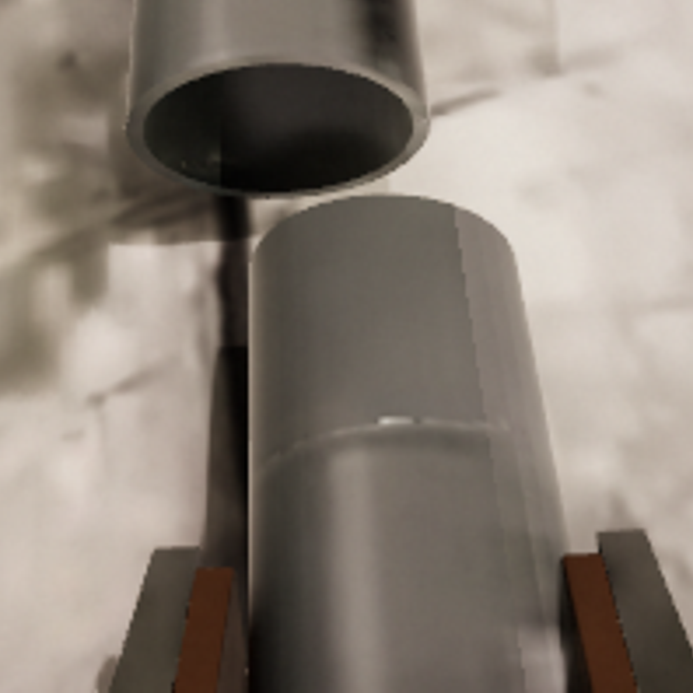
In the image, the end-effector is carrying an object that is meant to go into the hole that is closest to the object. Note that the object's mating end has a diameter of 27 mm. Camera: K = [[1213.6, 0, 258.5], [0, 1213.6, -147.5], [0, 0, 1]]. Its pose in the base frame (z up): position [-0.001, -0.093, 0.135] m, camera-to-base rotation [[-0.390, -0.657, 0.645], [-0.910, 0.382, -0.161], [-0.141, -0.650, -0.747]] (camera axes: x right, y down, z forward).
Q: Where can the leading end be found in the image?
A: [382, 273]

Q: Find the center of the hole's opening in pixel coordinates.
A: [277, 129]

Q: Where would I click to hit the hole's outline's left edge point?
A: [142, 135]

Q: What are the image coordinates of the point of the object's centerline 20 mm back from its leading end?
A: [395, 476]

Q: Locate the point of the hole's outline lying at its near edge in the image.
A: [269, 60]

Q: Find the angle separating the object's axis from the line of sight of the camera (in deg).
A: 58

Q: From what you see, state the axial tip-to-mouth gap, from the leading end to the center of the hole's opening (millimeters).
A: 15.5

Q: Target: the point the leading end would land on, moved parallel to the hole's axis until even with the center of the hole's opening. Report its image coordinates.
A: [371, 132]

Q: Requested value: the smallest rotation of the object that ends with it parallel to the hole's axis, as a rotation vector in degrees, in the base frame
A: [-4, -10, 1]

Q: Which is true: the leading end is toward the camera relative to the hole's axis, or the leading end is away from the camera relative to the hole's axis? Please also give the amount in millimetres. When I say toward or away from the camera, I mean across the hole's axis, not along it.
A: 1.7 mm away

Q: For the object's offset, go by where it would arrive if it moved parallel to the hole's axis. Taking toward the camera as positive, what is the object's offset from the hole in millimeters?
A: -1.7 mm

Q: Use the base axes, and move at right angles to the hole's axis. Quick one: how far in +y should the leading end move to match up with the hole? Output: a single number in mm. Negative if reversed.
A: 9.3

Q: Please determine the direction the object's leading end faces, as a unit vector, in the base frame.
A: [0.90, -0.39, -0.18]

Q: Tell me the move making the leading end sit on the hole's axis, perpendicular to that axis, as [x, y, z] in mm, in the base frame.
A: [3.8, 9.3, 2.5]

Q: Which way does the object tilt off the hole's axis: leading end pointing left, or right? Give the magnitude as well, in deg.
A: 2° right

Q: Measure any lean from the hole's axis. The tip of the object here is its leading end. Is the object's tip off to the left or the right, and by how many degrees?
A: The right, 2°

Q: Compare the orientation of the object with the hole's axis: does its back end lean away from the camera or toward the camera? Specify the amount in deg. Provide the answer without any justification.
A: 11° toward

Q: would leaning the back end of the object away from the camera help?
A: yes

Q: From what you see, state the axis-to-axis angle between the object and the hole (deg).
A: 11
